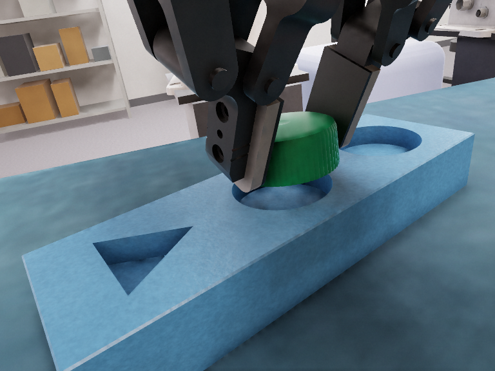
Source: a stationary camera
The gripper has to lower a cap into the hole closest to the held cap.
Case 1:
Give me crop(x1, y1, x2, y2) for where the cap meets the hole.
crop(150, 70, 390, 310)
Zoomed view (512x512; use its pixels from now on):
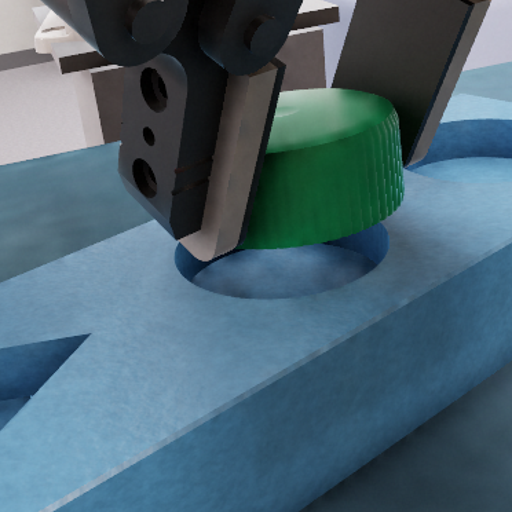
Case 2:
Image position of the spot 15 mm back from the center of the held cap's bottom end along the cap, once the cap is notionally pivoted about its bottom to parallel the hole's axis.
[285, 128]
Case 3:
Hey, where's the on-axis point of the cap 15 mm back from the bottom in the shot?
[281, 127]
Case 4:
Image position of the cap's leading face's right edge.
[403, 188]
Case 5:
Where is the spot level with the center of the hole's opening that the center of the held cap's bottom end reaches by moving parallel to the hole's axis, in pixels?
[295, 249]
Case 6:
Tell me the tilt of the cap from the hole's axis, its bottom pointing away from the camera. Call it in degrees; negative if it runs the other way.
-3
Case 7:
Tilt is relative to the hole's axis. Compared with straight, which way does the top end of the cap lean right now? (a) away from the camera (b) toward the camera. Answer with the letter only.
a
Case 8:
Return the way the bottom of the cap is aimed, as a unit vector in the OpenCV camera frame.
[0.16, 0.91, 0.39]
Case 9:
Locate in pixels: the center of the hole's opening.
[280, 243]
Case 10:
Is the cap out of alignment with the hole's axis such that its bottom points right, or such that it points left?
right
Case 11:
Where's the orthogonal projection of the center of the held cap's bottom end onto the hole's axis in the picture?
[275, 198]
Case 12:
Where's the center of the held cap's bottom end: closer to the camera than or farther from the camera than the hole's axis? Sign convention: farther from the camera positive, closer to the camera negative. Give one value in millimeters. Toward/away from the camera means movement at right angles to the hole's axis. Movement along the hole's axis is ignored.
-3
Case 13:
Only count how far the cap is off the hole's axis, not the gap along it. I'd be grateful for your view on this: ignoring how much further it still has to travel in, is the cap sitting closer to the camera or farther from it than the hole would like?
closer
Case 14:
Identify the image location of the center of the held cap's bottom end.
[291, 203]
